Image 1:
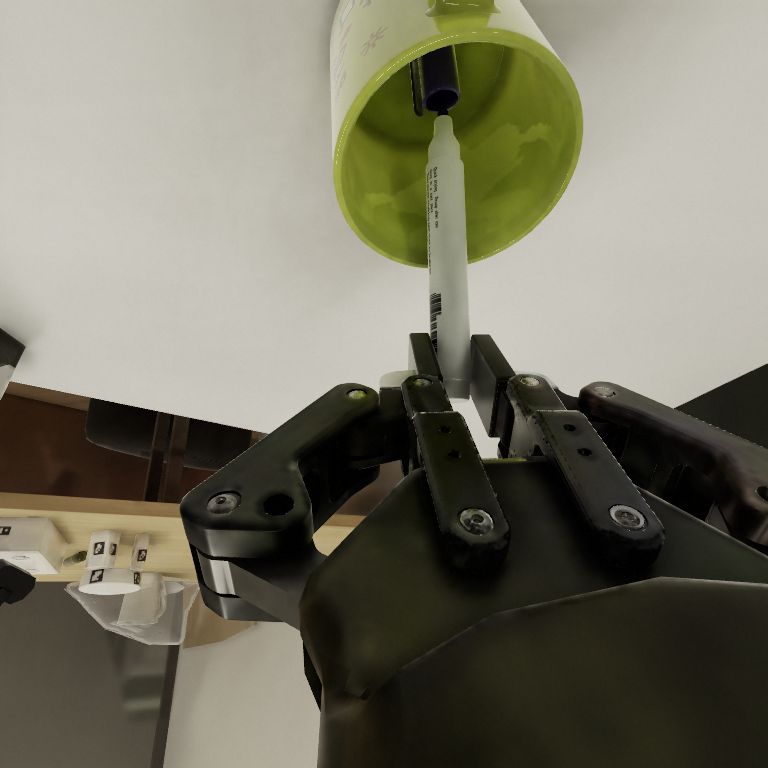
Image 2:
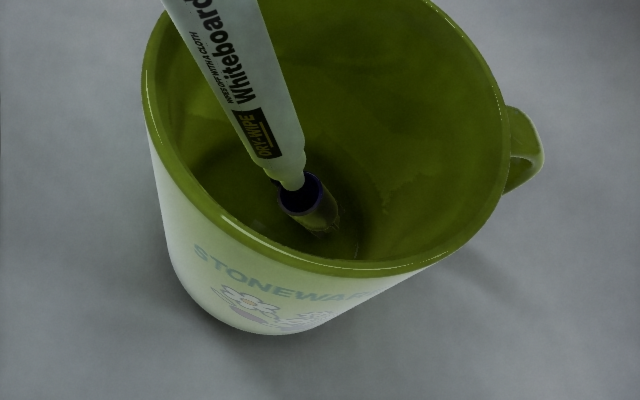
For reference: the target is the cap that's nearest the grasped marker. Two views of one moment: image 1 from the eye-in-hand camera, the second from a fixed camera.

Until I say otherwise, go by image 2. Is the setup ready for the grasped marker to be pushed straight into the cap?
No. Tilt the grasped marker's back end 6° left and 8° down in the image, pivoting on its leading end. Then slide it straight in.
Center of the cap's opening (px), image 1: (441, 100)
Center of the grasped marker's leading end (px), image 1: (442, 105)
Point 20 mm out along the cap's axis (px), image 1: (447, 148)
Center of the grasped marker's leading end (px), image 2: (298, 190)
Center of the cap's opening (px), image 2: (299, 192)
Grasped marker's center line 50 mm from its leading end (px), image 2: (253, 93)
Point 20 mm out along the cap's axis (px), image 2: (277, 171)
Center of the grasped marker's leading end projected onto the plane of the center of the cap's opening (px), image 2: (300, 192)
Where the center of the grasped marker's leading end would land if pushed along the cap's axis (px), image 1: (441, 100)
